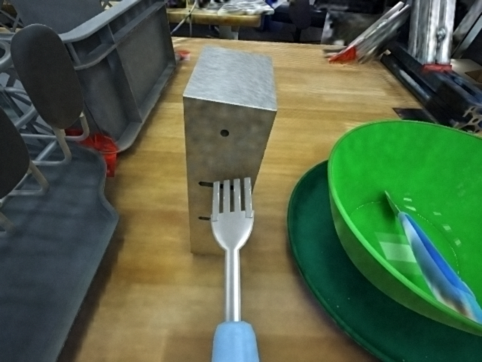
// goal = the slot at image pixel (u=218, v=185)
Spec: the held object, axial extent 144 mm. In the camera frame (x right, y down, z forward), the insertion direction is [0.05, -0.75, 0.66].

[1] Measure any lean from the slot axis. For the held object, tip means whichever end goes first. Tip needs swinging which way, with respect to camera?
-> Away from the camera.
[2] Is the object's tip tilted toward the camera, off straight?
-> Yes.
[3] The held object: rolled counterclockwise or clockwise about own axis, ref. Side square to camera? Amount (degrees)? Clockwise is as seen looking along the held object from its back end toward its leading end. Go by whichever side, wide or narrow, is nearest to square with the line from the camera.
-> counterclockwise, 13°
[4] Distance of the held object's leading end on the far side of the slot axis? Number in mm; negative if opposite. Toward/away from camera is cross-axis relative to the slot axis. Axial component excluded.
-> -10
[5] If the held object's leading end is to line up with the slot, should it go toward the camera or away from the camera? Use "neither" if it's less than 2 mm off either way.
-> away
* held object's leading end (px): (231, 179)
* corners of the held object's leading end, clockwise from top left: (213, 181), (250, 176), (250, 178), (214, 182)
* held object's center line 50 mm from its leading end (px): (232, 302)
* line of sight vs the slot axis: 51°
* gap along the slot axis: 4 mm
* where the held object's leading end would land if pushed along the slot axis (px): (232, 173)
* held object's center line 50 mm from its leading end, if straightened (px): (220, 297)
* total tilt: 11°
